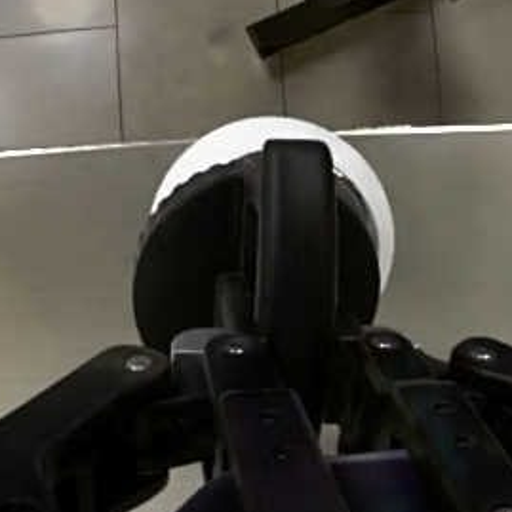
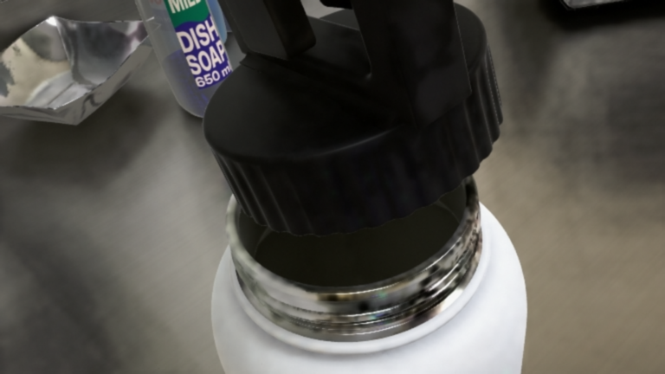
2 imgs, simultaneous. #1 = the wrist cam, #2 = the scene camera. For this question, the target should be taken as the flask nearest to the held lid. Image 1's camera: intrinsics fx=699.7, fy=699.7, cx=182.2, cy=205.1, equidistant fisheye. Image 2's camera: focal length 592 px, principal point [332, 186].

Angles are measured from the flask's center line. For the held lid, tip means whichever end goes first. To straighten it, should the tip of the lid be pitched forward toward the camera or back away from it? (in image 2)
The tip should be pitched back away from the camera.

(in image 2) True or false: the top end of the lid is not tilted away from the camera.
False

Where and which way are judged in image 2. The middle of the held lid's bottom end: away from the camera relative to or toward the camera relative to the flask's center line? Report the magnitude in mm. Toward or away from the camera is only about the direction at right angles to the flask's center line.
away, 10 mm

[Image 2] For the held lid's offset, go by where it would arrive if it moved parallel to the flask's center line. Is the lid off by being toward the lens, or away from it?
Away from the lens, 10 mm.

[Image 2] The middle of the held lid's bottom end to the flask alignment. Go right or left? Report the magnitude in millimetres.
left, 6 mm

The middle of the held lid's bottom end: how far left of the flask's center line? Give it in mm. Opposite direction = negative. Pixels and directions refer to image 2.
-6

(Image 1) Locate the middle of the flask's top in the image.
[280, 253]

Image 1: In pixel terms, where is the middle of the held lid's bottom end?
[248, 273]

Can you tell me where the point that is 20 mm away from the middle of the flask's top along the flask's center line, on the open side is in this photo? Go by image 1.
[286, 261]

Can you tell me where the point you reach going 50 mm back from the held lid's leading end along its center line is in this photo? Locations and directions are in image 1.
[284, 338]

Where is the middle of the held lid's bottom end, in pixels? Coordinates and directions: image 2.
[363, 141]

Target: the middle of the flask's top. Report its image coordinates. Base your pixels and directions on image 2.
[348, 194]

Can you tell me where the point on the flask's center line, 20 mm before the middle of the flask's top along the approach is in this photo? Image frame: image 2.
[336, 129]

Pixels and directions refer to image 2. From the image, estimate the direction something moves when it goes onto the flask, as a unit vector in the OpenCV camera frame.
[0.14, 0.74, 0.65]

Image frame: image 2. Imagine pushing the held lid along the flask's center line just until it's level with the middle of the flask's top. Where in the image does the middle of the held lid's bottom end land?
[366, 166]

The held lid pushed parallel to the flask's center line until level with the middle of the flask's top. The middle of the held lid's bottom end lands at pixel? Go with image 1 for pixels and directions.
[247, 269]

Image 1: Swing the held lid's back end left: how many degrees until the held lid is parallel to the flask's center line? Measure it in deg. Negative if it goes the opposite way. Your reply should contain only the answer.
+7
